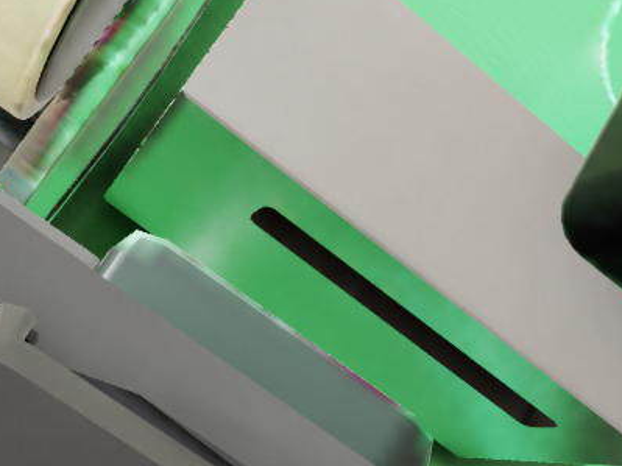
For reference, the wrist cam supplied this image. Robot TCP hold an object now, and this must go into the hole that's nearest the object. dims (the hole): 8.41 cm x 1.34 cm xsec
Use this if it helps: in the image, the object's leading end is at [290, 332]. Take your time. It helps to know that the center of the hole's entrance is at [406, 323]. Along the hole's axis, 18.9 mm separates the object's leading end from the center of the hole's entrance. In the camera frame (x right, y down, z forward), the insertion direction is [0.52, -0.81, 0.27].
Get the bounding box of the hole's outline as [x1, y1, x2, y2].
[246, 203, 562, 427]
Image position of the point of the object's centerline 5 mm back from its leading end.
[278, 352]
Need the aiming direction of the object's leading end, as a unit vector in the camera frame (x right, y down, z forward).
[0.50, -0.81, 0.30]
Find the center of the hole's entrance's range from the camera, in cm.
20.3 cm
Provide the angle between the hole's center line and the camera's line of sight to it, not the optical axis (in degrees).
69 deg
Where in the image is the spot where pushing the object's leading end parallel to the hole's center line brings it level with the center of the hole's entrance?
[335, 259]
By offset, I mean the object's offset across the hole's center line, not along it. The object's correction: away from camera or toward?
Away from the camera.
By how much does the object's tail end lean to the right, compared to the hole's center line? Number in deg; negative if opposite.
+1
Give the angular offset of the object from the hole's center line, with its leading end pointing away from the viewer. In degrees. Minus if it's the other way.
+2
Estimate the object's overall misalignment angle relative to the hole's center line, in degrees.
2 deg
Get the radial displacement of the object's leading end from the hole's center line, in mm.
23.4 mm
